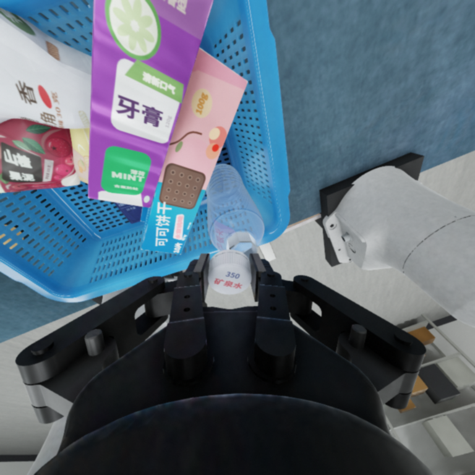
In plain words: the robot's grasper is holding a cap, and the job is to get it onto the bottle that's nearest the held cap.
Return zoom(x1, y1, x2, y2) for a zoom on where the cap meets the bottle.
zoom(160, 200, 280, 320)
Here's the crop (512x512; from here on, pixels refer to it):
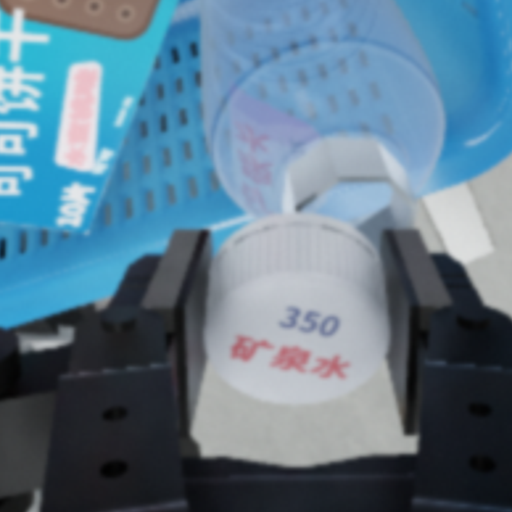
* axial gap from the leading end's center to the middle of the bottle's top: 13.1 mm
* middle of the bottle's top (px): x=354, y=226
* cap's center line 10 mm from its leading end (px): x=297, y=317
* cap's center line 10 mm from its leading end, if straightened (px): x=304, y=318
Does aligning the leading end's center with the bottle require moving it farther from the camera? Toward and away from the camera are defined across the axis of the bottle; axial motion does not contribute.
yes
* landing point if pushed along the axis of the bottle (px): x=288, y=233
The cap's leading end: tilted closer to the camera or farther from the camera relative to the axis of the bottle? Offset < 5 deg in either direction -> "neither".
neither
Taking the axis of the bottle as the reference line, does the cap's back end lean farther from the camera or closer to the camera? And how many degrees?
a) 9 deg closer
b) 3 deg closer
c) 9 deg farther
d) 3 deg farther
b
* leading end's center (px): x=296, y=279
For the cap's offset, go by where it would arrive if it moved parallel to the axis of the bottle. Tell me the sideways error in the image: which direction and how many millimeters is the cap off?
Left, 13.5 mm
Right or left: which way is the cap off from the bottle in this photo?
It's off to the left.
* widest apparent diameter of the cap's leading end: 174 px
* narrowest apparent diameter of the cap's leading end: 128 px
